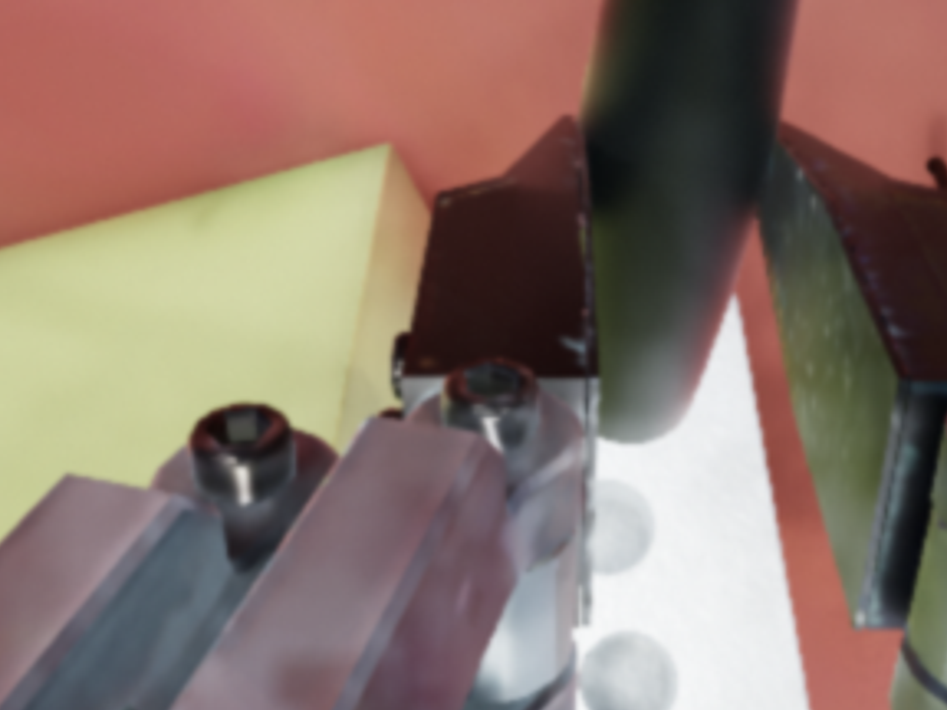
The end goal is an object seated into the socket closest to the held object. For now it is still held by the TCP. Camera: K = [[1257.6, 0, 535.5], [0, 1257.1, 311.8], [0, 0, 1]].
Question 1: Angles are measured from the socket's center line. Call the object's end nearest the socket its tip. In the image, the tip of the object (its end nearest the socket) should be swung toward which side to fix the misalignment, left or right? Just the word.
right
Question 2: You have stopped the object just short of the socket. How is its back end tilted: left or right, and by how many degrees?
Right, 2.3°
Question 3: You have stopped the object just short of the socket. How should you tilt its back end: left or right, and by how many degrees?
Left, 2.3°
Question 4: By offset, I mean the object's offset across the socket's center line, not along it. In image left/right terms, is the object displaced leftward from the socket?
No
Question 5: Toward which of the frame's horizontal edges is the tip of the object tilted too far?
Toward the bottom edge
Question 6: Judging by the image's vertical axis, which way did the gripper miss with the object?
Up
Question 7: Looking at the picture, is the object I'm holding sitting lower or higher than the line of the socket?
higher
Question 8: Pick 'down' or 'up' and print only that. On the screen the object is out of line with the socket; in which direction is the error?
up
